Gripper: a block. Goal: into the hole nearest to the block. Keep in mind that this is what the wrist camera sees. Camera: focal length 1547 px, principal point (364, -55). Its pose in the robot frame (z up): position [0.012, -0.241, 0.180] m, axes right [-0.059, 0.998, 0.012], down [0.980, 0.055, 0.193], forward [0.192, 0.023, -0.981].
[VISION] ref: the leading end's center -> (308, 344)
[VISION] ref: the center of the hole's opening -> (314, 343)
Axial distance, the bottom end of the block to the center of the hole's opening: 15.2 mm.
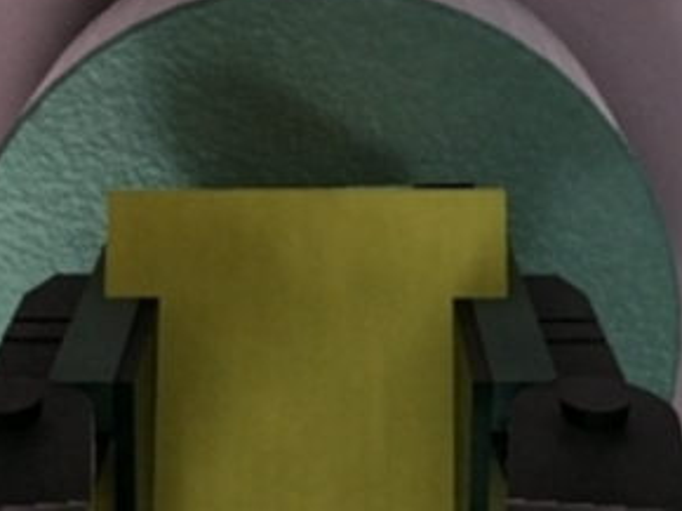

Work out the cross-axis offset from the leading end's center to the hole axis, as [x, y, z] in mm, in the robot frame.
[7.1, 0.7, 0.0]
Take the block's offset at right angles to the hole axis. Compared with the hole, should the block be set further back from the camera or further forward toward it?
Further back
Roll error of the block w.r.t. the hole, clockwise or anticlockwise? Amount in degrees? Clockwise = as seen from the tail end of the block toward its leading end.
Clockwise, 2°
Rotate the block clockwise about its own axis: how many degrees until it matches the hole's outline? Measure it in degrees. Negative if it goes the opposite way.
-2
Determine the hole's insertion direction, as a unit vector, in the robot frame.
[0.00, 0.00, -1.00]
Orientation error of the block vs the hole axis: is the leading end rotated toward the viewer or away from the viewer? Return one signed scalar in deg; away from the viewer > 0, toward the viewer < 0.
20
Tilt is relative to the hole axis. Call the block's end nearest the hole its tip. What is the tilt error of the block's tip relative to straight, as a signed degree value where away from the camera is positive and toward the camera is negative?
+20°
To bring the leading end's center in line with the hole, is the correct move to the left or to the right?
Right
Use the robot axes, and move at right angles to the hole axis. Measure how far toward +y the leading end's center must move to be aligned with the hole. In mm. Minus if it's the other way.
1
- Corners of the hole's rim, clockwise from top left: (132, 194), (481, 182), (487, 486), (152, 498)
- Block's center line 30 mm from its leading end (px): (306, 379)
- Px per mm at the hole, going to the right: 8.6
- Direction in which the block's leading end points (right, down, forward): [-0.03, 0.15, 0.99]
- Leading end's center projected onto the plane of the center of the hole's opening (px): (311, 286)
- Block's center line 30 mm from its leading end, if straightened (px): (300, 499)
